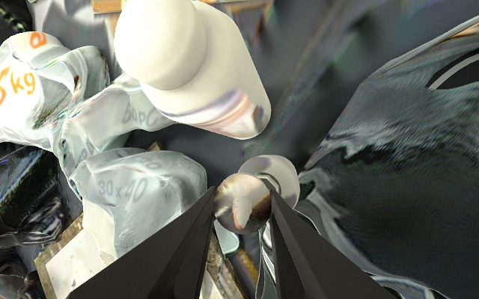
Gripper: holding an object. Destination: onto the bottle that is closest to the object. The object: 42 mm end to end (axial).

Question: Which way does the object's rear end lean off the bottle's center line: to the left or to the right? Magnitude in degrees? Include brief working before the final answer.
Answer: Leading end at (242, 198)
30 mm back along its center line: (241, 215)
If it were straight, that would be at (226, 213)
The difference has a component of 14.0 px to the right
At about 1.81 px/mm, that's 14.0 / 1.81 = 7.7 mm
Its rear end leans asin(7.7 / 30) = 15° that way, so its leading end points to the left
So: right, 15°
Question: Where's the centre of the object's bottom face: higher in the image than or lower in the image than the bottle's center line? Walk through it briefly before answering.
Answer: Leading end at (242, 198), bottle at (260, 193)
Gap along the axis ≈ 27.5 mm
Pushed straight on, it lands at (251, 190)
Its miss has a component of 2.8 px toward the top of the picture
Scale that way ≈ 1.17 px/mm
Offset = 2.8 / 1.17 = 2.4 mm
So: higher
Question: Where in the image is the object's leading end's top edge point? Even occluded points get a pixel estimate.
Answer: (242, 172)
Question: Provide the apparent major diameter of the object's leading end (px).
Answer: 53 px
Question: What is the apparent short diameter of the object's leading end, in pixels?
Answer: 52 px
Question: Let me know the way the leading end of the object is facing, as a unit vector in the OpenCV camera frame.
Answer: [0.05, 0.02, 1.00]
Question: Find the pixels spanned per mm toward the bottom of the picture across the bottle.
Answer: 1.2
